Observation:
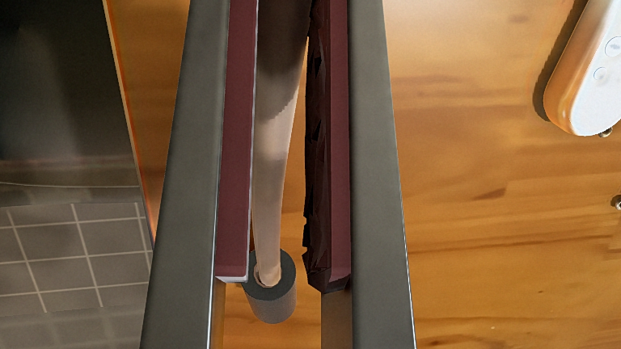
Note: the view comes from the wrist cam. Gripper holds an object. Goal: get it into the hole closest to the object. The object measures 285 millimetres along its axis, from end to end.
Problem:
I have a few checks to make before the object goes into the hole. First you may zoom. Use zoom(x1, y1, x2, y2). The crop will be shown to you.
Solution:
zoom(240, 249, 340, 349)
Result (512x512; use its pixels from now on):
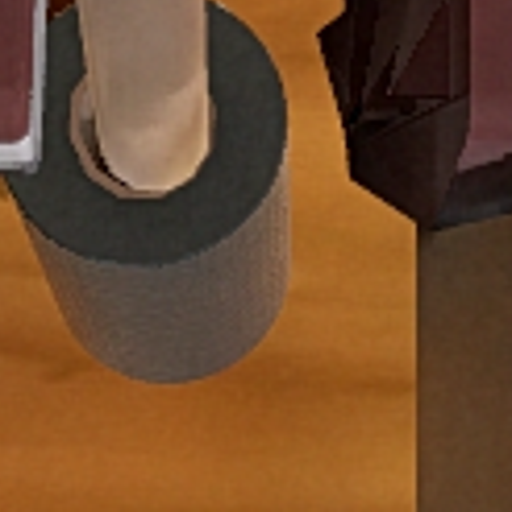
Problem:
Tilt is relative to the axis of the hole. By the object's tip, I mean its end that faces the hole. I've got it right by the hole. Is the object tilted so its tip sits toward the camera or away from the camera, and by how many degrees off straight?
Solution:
Tip away from the camera, 1.8°
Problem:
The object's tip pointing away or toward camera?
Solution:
away
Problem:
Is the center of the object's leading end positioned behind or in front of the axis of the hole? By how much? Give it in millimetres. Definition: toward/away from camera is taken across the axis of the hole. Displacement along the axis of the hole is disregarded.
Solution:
in front, 8.9 mm
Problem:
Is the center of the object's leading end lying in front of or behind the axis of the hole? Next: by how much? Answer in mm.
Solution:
in front, 8.9 mm
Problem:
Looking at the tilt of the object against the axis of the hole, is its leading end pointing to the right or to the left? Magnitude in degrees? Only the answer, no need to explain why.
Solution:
left, 1.9°
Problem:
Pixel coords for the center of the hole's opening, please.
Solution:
[142, 120]
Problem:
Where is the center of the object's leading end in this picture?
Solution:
[153, 136]
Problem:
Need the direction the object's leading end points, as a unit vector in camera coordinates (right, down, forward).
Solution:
[-0.06, 0.45, 0.89]
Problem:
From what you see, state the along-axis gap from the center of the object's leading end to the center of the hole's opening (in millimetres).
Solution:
24.7 mm
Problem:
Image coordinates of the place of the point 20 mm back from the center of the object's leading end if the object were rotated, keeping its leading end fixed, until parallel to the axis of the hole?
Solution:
[138, 59]
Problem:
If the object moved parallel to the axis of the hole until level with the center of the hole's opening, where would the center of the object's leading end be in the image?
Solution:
[169, 215]
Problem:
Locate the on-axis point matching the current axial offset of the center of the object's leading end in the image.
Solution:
[124, 33]
